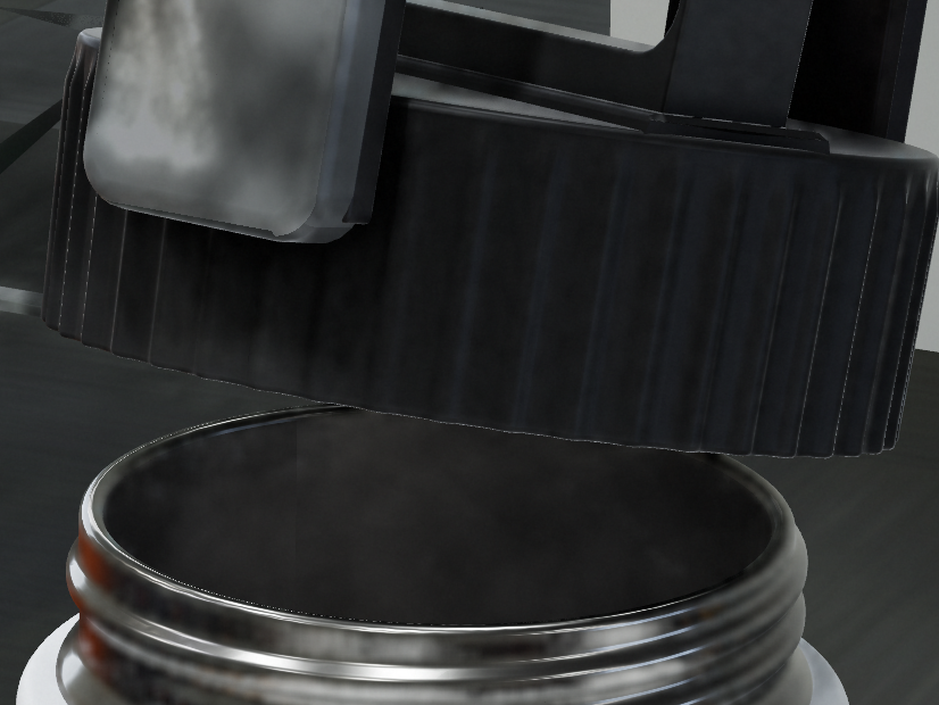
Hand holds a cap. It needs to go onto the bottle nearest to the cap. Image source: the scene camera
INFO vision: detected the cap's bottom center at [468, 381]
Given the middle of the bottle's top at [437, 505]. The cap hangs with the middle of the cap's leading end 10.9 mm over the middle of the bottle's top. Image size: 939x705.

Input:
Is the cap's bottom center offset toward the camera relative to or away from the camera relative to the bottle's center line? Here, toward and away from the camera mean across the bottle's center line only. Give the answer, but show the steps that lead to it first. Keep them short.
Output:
Bottom at [468, 381], bottle at [437, 505]
Gap along the axis ≈ 10.9 mm
Pushed straight on, it lands at [465, 512]
Its miss has a component of 6.7 px toward the camera
Scale that way ≈ 4.09 px/mm
Offset = 6.7 / 4.09 = 1.6 mm
Final answer: Toward
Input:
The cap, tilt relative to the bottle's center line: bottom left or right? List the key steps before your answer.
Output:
Bottom at [468, 381]
20 mm back along its center line: [506, 131]
If it were straight, that would be at [475, 137]
The difference has a component of 31.3 px right
At about 12.77 px/mm, that's 31.3 / 12.77 = 2.5 mm
Its rear end leans asin(2.5 / 20) = 7° that way, so its bottom points left
Final answer: Left
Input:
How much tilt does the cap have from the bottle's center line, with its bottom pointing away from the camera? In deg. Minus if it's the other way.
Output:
-12
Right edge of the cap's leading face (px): [896, 445]
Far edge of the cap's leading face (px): [458, 339]
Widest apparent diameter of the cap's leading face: 863 px
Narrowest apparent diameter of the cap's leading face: 87 px
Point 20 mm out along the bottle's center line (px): [443, 265]
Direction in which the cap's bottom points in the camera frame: [-0.15, 0.98, 0.13]
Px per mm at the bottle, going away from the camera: 4.1
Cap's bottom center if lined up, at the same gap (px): [440, 374]
